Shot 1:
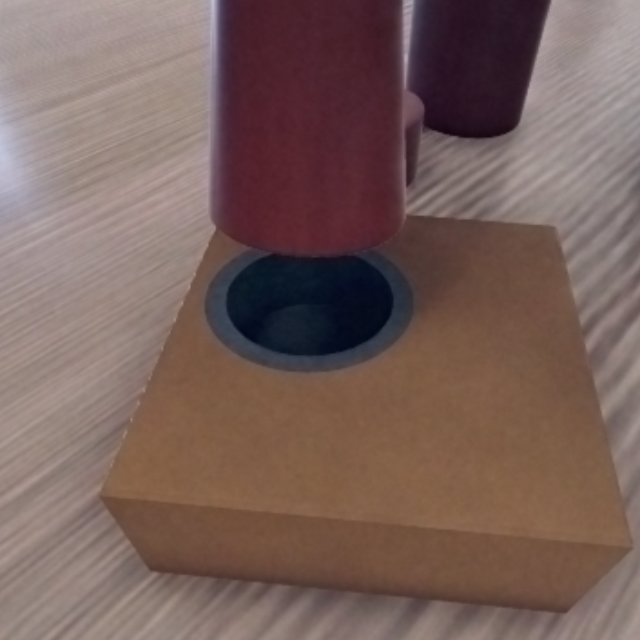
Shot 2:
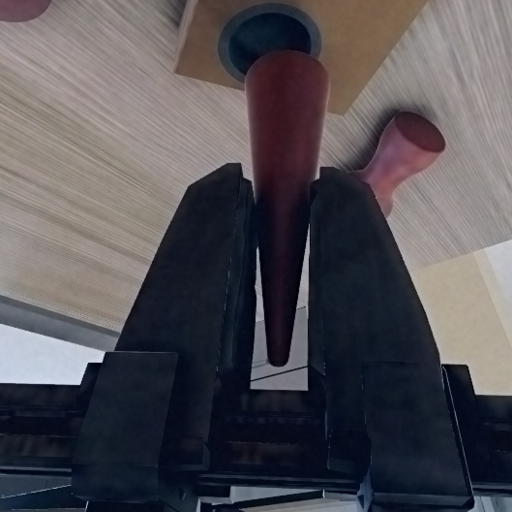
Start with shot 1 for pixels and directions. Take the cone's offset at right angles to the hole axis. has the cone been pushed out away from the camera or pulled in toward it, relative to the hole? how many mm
pulled in toward the camera, 3.8 mm
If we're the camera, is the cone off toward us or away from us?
toward us
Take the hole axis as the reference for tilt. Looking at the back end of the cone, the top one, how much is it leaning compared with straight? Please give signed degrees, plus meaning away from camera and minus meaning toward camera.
+7°
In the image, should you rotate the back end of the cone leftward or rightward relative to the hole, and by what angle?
Leftward, 2°
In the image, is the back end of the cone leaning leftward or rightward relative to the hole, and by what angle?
Rightward, 2°
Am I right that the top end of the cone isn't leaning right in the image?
No
